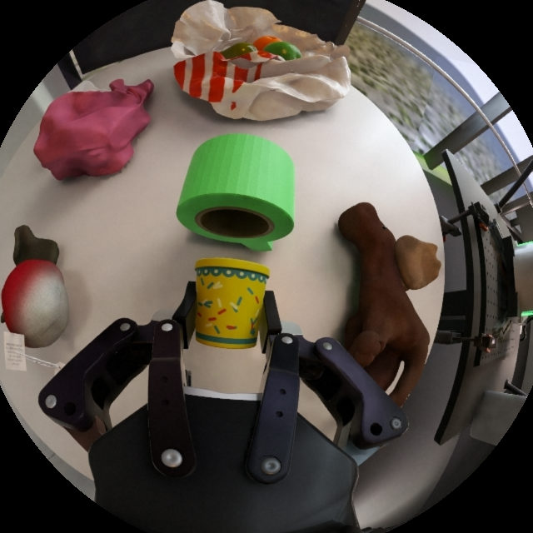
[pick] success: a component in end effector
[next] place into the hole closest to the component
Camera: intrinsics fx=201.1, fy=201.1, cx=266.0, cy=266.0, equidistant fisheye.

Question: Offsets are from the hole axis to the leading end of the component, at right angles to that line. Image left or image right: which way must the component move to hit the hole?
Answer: Image left
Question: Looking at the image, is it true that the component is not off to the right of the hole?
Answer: No
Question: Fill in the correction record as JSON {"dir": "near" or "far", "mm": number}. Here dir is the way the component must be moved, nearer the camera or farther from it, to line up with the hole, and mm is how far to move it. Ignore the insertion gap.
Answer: {"dir": "far", "mm": 6.5}
